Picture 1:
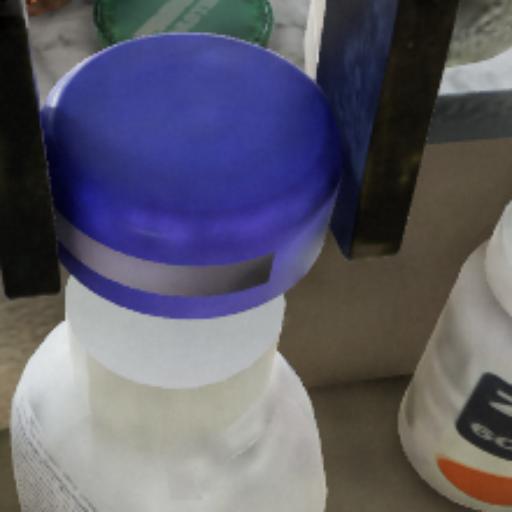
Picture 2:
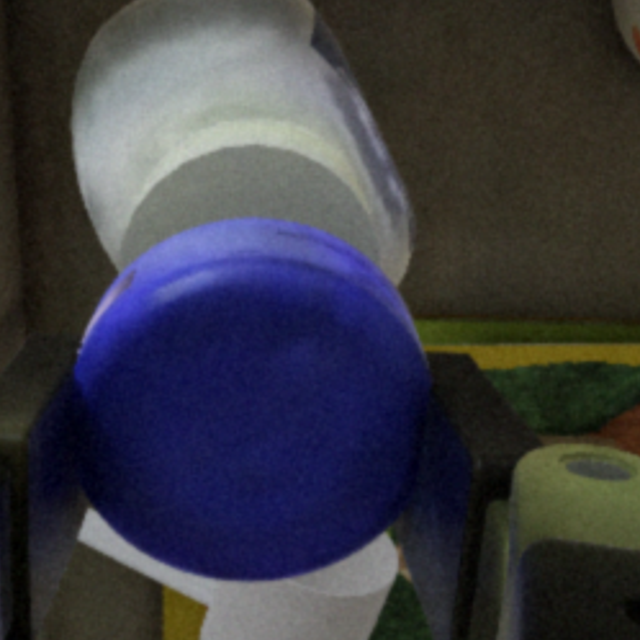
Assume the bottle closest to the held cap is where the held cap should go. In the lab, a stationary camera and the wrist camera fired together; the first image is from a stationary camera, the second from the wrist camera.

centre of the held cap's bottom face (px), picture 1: (186, 210)
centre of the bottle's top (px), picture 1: (175, 296)
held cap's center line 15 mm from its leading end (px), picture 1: (192, 130)
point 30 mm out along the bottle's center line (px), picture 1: (183, 161)
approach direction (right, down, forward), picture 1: [-0.03, 0.62, 0.78]
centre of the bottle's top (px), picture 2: (248, 276)
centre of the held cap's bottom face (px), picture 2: (248, 375)
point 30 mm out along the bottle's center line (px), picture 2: (249, 368)
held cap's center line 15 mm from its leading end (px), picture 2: (249, 437)
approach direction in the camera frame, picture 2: [0.05, -0.49, 0.87]
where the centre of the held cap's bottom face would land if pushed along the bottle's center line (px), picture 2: (248, 301)
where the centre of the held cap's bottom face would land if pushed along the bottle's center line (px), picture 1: (179, 313)
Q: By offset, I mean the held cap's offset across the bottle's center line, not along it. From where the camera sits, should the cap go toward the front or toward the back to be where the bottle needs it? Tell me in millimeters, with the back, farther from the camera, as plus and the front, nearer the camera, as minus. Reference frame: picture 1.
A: +4 mm
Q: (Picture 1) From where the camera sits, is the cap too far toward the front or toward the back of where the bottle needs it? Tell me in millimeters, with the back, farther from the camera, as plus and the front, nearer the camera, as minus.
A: -4 mm
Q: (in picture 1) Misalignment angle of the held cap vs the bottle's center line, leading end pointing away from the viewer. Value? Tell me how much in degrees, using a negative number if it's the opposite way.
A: 1
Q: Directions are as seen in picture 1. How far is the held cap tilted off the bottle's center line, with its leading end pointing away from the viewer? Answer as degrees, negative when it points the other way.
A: 1
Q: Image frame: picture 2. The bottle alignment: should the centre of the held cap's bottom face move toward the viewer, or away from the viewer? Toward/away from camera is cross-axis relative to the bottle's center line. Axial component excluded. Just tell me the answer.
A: toward
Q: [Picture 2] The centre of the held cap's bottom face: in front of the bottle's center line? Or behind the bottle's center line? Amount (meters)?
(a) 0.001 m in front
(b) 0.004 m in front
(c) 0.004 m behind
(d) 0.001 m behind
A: c
